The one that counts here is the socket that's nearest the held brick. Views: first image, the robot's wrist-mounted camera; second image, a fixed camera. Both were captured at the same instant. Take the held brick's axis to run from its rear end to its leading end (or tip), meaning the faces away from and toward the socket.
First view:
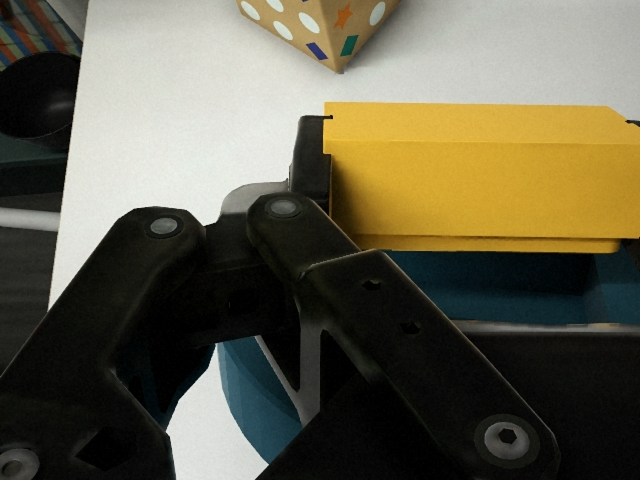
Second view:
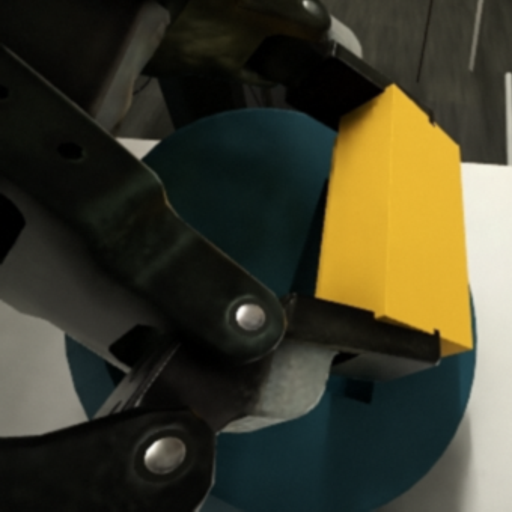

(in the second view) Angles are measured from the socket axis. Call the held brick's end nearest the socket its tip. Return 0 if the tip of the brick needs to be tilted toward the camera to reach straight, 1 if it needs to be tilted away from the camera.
1

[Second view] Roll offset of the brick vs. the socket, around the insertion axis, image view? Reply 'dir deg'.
ccw 9

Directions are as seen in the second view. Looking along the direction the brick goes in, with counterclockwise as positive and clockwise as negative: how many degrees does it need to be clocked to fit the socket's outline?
-9°

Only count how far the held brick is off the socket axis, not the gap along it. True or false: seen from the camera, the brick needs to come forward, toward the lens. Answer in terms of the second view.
False

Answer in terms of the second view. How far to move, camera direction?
5.7 mm away from the camera.

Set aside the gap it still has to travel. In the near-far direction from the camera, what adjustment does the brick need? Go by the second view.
Move it farther from the camera.

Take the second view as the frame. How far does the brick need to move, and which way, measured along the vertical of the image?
8.7 mm toward the bottom

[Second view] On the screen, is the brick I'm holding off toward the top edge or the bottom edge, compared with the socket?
top

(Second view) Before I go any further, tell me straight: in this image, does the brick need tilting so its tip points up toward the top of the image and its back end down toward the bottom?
No

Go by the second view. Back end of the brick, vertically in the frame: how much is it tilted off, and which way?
7°, down
